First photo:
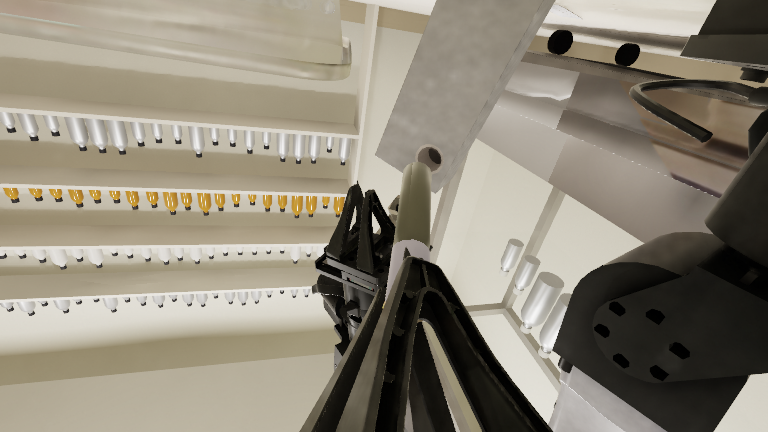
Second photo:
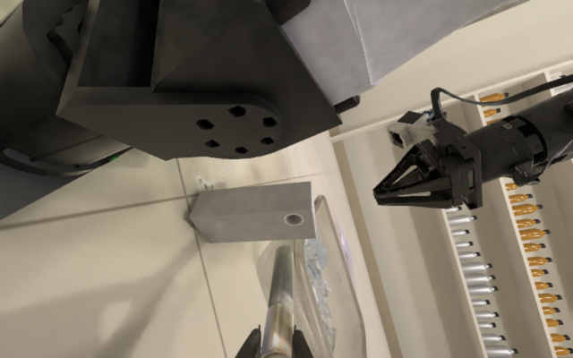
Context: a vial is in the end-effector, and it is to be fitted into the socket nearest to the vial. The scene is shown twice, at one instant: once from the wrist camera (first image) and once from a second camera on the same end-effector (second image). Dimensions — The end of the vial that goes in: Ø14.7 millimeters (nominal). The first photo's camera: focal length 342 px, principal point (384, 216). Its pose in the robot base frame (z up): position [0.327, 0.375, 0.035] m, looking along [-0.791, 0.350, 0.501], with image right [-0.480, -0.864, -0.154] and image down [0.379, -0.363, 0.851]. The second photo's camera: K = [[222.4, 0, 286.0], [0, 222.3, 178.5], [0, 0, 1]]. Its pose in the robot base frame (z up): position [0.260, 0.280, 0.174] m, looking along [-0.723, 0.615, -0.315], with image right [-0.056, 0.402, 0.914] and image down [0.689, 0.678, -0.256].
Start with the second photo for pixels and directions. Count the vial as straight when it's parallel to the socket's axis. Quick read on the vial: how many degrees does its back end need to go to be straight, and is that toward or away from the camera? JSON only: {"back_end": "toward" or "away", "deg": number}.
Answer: {"back_end": "away", "deg": 26.1}
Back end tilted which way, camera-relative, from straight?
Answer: Toward the camera.
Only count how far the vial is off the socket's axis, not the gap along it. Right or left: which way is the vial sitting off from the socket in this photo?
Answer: left
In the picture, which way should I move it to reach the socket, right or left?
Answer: right
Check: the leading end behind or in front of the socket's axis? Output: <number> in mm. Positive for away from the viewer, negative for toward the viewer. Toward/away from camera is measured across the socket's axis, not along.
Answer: -4
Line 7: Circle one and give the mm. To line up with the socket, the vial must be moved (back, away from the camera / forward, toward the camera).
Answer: Back, away from the camera, 4 mm
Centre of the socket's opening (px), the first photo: (429, 159)
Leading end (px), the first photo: (417, 173)
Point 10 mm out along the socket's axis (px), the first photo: (422, 163)
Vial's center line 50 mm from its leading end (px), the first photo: (411, 242)
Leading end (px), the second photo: (284, 252)
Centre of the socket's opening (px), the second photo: (293, 219)
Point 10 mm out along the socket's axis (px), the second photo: (293, 228)
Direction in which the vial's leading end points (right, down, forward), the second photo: [0.04, -0.30, 0.95]
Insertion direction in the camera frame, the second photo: [0.06, -0.69, 0.72]
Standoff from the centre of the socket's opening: 35 mm
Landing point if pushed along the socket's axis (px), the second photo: (286, 216)
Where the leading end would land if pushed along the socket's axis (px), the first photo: (441, 156)
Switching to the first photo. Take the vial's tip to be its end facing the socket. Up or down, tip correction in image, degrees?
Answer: Down 14.8°
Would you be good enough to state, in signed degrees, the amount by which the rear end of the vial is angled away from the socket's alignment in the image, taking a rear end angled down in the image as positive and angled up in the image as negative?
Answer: +14.8°
